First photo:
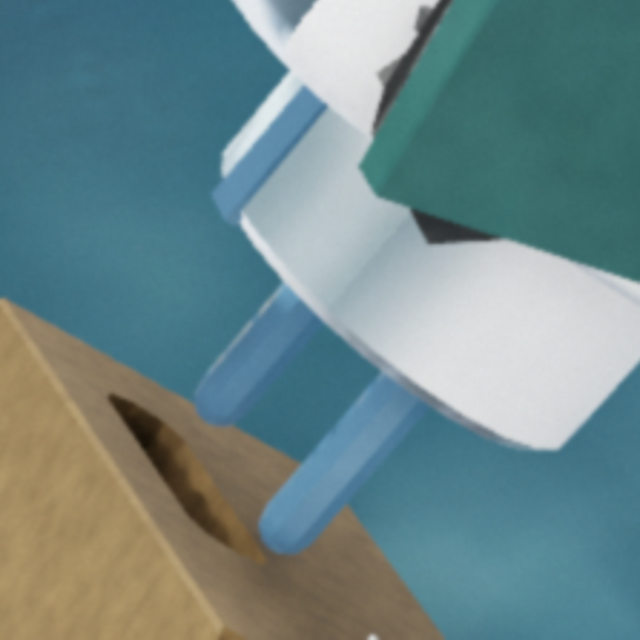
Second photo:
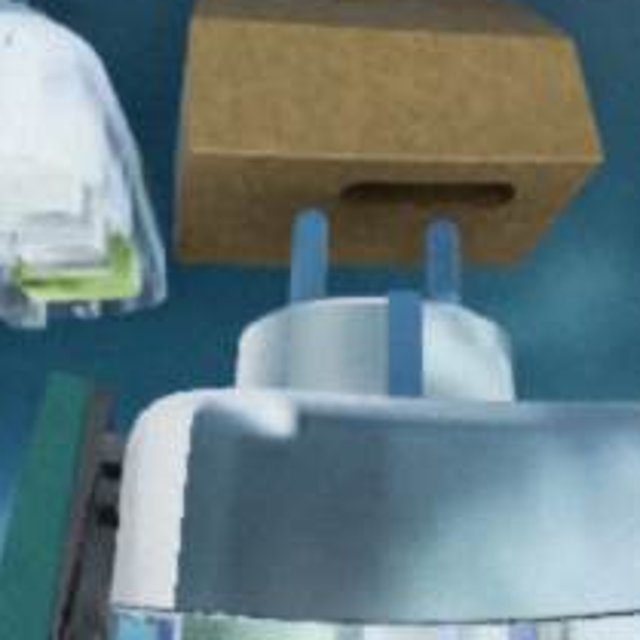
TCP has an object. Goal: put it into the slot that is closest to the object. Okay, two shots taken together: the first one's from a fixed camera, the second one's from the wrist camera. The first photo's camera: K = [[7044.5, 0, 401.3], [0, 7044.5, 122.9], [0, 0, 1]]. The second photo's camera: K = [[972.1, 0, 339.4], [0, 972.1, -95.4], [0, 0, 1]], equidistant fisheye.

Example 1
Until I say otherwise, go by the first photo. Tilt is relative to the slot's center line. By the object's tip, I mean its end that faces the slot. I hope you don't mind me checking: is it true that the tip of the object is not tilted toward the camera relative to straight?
Yes
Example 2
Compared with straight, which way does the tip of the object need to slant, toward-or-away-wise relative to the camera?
Toward the camera
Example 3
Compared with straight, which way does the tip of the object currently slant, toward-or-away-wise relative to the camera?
Away from the camera
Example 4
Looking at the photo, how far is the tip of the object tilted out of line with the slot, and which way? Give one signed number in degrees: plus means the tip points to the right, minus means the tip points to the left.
-4°
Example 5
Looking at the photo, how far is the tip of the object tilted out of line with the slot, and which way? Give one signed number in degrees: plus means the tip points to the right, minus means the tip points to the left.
-4°
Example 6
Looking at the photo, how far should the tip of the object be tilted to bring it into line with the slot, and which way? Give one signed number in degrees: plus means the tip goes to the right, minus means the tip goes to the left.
4°
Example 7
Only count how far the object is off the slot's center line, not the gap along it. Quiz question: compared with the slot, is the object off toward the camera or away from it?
Toward it
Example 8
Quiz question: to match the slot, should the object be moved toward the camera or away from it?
Away from it
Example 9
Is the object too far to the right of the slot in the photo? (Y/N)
Y
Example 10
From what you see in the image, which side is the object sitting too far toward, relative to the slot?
The right
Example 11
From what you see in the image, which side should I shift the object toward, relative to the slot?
The left
